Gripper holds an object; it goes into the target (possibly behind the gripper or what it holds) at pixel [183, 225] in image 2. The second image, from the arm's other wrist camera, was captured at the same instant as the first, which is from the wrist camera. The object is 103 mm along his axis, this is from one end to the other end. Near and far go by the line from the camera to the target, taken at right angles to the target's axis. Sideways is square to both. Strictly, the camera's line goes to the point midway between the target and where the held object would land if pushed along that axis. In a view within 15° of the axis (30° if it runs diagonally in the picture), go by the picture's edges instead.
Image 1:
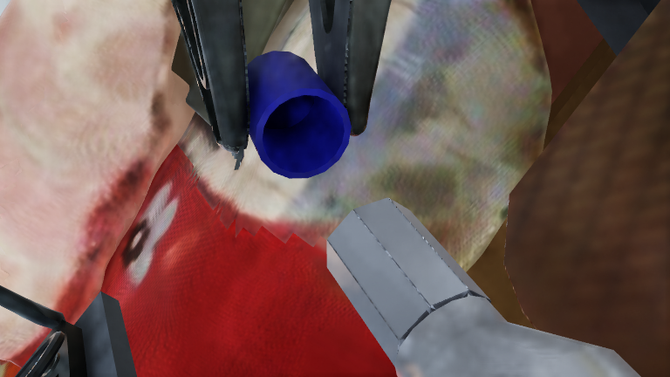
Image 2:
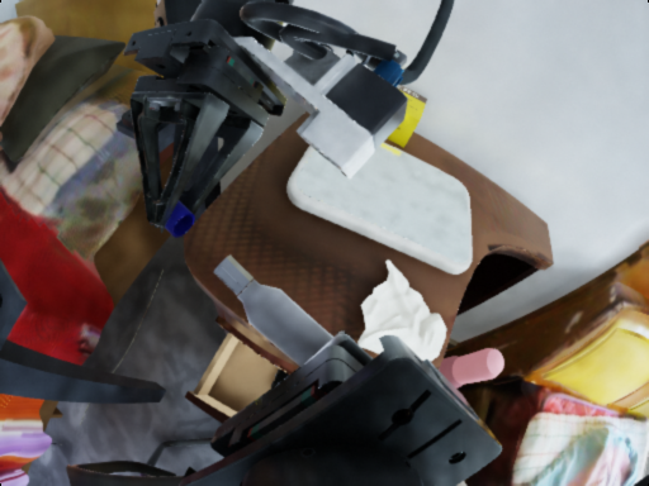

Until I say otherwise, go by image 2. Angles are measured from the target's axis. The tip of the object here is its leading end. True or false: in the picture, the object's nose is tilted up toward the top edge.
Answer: True

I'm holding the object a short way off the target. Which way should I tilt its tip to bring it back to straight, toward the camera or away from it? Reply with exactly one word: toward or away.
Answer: away

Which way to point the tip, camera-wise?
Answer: Away from the camera.

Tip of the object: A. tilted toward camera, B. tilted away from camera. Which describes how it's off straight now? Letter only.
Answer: A
